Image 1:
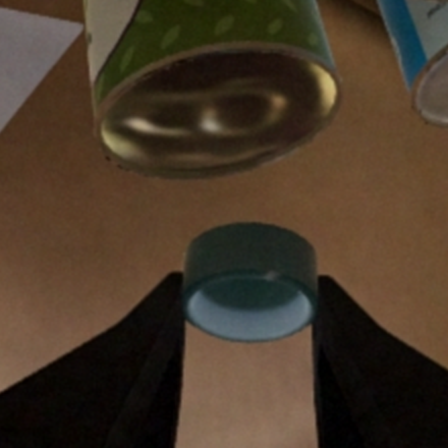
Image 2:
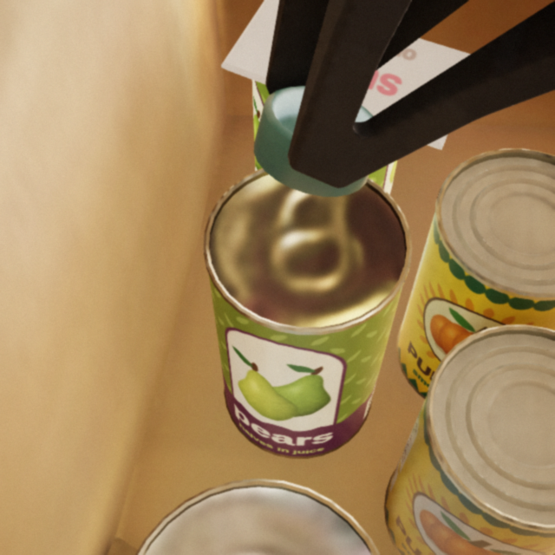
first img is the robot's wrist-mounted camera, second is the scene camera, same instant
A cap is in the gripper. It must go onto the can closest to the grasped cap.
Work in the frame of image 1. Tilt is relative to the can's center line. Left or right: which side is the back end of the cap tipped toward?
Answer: Left
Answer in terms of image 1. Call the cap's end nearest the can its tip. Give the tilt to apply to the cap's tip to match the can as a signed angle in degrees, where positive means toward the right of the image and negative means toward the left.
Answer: -11°
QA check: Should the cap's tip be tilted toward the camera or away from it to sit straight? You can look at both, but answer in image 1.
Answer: The tip should be tilted 17° toward the camera.
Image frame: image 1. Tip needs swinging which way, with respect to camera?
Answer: Toward the camera.
